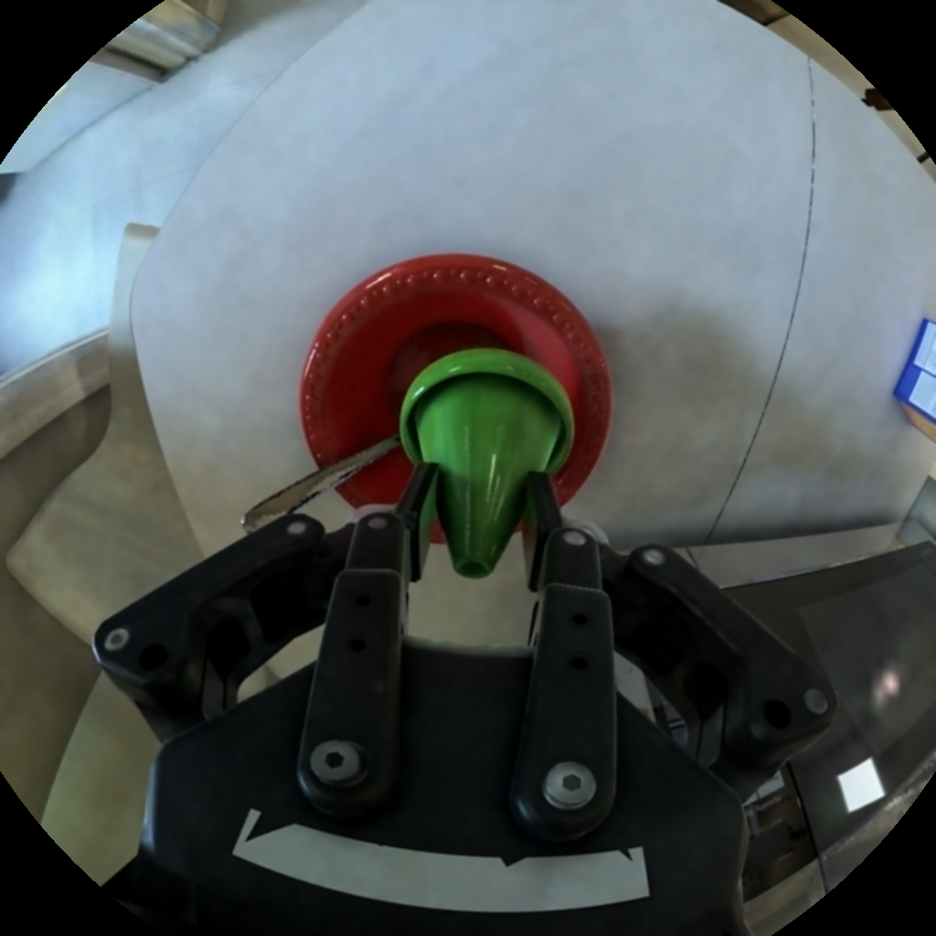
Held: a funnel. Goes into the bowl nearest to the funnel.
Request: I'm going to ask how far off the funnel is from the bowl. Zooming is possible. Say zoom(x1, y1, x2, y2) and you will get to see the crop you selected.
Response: zoom(190, 70, 760, 640)
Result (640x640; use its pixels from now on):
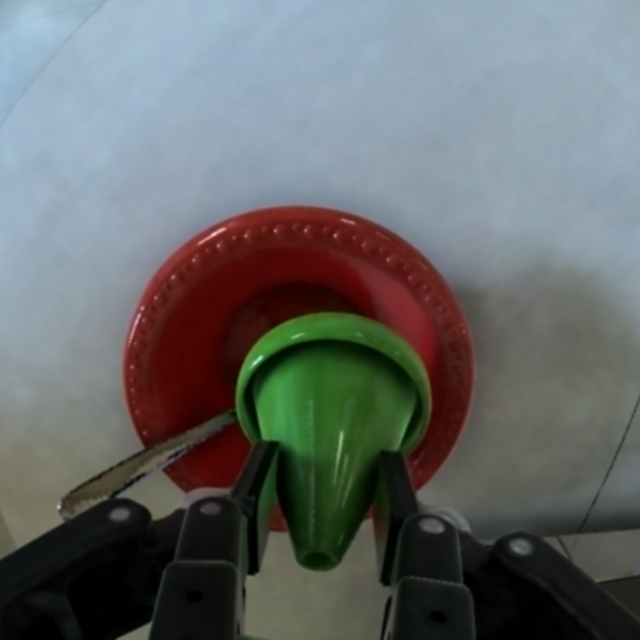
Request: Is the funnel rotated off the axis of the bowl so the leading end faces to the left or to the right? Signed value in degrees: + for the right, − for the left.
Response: 6.4
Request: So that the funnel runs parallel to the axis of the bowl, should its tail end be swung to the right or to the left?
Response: right
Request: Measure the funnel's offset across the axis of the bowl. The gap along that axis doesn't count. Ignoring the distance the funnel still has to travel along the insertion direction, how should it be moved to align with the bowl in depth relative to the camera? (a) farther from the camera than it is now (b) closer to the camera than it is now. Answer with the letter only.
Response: a
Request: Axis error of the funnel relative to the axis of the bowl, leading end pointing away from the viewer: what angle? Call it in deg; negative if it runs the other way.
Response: -11.9
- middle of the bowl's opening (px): [297, 403]
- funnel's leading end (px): [334, 395]
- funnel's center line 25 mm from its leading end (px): [330, 442]
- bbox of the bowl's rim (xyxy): [138, 231, 457, 526]
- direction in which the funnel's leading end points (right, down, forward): [0.09, -0.70, 0.71]
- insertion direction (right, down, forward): [-0.01, -0.53, 0.85]
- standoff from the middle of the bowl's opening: 12.0 mm
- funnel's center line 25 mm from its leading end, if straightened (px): [338, 429]
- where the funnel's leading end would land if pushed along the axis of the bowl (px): [332, 382]
